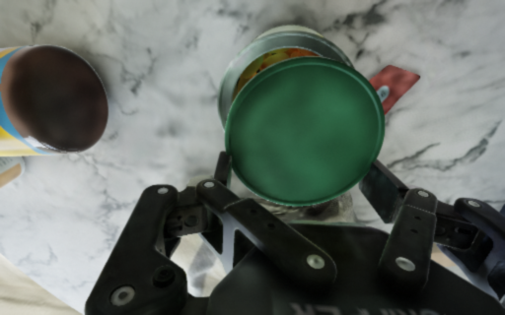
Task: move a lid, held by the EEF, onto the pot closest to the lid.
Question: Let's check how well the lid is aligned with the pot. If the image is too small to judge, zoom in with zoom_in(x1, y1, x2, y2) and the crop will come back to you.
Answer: zoom_in(150, 0, 450, 300)
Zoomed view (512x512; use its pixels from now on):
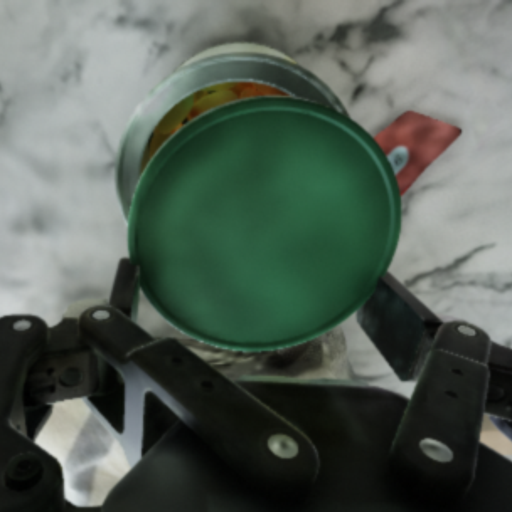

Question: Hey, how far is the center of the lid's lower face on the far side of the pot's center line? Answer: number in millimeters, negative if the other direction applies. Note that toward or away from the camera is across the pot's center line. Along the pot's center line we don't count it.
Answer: 13

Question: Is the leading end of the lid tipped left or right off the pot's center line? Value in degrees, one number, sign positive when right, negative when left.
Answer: -8

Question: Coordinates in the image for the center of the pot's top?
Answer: [231, 187]

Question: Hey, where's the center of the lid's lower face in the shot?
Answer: [260, 235]

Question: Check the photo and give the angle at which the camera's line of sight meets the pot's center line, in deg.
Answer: 20°

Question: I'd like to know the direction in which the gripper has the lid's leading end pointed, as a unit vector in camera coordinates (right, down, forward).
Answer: [-0.02, -0.46, 0.89]

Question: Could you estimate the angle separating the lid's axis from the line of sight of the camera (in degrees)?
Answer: 26°

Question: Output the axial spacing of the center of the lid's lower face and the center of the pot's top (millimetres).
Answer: 15 mm

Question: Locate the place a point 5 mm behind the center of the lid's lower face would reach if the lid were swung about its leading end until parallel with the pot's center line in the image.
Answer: [261, 242]

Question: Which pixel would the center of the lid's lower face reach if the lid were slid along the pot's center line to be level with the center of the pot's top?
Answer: [258, 217]
